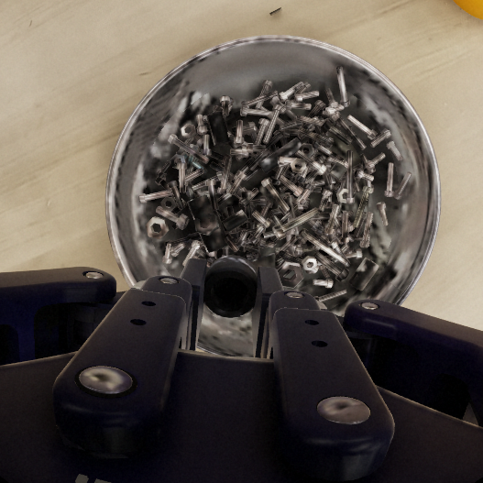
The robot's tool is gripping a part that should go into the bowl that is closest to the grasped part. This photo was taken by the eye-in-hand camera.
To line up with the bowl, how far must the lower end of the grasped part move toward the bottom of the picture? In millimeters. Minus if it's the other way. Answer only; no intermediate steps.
-29.1
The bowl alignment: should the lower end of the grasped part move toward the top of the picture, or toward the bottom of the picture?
Up
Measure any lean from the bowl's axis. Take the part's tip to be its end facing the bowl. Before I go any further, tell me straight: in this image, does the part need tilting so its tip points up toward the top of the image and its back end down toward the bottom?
No
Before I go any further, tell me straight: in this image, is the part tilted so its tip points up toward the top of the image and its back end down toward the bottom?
Yes
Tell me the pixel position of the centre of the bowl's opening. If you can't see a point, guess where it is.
(278, 205)
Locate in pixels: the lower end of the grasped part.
(232, 279)
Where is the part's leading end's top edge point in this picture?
(232, 254)
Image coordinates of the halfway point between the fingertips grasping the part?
(230, 288)
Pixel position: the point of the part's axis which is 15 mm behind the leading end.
(229, 293)
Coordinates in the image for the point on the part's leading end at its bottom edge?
(232, 303)
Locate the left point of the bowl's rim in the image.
(111, 202)
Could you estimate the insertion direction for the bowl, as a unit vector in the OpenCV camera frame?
[0.02, 0.08, 1.00]
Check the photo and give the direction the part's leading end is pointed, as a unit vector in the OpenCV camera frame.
[0.02, 0.02, 1.00]
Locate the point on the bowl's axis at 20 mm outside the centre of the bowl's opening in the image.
(282, 209)
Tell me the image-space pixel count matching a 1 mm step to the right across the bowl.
2.5
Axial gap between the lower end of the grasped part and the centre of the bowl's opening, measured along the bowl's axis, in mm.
Unclear from nearly end-on: probably 1 to 17 mm. A side view would settle it.
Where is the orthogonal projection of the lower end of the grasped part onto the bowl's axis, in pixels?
(279, 206)
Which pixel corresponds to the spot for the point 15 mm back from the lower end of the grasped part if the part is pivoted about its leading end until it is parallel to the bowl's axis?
(230, 290)
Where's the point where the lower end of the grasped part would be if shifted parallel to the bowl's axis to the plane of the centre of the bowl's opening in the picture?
(233, 275)
